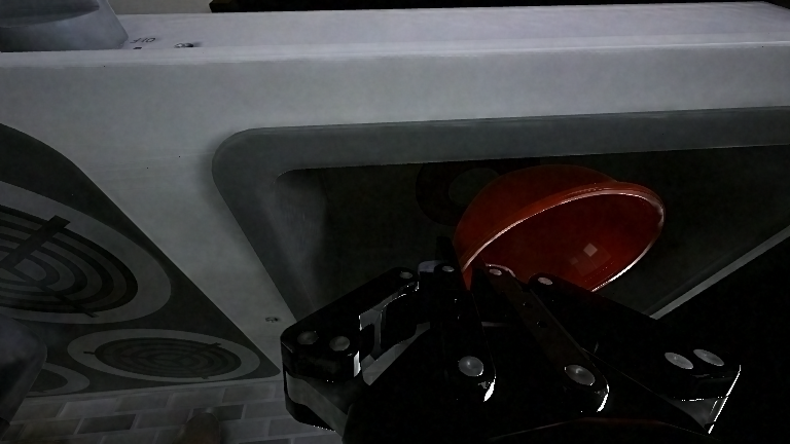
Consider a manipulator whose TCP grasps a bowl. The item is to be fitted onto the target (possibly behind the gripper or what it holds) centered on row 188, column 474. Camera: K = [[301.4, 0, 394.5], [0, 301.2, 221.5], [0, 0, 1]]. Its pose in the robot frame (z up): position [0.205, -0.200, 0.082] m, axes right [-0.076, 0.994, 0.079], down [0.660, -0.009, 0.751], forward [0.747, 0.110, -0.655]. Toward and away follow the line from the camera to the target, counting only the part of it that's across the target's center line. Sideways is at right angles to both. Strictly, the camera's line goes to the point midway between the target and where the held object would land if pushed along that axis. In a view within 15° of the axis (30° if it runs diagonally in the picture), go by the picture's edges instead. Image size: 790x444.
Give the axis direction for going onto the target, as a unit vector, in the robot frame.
[0.00, 0.00, -1.00]

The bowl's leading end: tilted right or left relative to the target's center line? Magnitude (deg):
6.2° left

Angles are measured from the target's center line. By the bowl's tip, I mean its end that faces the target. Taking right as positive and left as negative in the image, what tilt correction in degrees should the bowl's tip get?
6.2°

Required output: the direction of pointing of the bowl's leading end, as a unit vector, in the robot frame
[0.06, -0.09, -0.99]

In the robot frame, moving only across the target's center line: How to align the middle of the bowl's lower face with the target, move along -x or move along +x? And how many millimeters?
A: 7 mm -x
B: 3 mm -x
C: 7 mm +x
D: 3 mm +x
C

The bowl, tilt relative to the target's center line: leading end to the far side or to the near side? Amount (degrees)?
0.1° to the far side
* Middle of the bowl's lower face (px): [508, 201]
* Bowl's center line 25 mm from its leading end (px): [527, 229]
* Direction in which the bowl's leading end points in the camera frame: [-0.17, -0.71, 0.69]
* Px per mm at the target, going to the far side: 1.0
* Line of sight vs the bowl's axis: 51.3°
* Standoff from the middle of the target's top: 20 mm
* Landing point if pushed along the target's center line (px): [499, 180]
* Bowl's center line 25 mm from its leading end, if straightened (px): [522, 231]
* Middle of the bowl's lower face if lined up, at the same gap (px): [482, 209]
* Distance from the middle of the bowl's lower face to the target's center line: 17 mm
